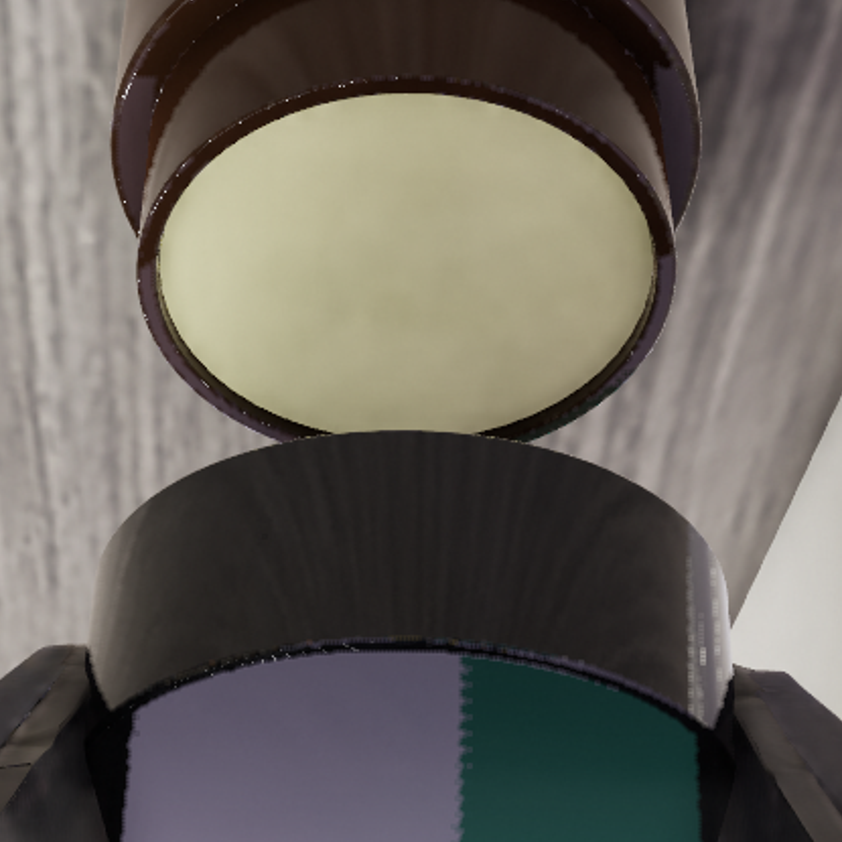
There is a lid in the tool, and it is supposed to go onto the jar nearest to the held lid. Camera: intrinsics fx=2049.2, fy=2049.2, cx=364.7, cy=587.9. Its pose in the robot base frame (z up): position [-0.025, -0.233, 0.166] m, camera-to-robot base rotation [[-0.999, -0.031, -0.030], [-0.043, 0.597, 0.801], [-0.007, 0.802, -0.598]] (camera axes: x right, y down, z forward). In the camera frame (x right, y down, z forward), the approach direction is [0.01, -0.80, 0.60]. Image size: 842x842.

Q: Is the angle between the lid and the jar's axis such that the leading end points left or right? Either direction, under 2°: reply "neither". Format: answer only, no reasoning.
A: neither
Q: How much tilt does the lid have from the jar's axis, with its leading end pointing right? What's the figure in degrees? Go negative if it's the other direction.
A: 1
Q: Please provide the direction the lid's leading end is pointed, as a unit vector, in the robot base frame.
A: [-0.02, -0.08, -1.00]
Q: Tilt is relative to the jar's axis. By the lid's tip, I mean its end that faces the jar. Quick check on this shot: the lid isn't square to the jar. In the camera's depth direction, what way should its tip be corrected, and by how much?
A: Away from the camera, 5°
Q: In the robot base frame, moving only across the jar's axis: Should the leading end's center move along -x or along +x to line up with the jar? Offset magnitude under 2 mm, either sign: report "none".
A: none
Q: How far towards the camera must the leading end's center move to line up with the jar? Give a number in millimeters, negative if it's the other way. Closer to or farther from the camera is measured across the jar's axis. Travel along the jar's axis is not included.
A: 10.3
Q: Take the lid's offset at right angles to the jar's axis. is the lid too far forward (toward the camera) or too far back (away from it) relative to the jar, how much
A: too far back, 10.3 mm
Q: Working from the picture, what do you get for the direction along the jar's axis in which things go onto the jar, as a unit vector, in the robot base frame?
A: [0.00, 0.00, -1.00]
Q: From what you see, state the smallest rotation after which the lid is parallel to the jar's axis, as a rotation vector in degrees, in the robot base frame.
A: [5, -1, 0]
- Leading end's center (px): [409, 614]
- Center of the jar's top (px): [406, 292]
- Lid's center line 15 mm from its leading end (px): [405, 804]
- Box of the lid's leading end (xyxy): [94, 428, 726, 758]
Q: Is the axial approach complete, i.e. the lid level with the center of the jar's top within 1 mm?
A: No
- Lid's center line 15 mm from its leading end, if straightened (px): [410, 795]
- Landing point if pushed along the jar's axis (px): [407, 386]
